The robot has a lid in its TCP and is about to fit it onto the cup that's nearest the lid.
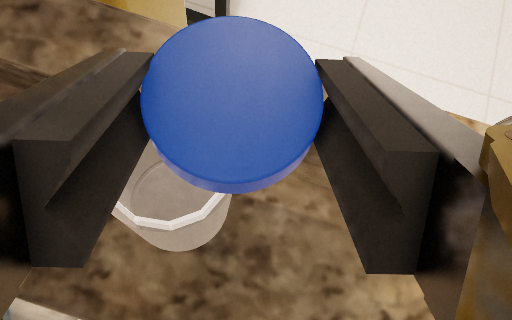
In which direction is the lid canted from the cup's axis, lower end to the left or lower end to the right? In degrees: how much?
1° right
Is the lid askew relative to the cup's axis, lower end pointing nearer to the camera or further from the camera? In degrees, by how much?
1° further
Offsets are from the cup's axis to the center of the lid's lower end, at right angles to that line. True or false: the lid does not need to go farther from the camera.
True
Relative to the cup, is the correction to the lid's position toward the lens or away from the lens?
Toward the lens
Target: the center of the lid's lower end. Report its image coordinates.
(232, 110)
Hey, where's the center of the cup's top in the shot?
(165, 159)
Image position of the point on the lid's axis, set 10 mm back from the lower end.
(232, 94)
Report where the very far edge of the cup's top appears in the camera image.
(159, 100)
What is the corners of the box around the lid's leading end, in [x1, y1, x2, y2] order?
[146, 36, 317, 193]
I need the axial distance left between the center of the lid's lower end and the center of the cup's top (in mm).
19.5
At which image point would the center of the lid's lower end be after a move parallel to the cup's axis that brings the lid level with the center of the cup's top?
(231, 137)
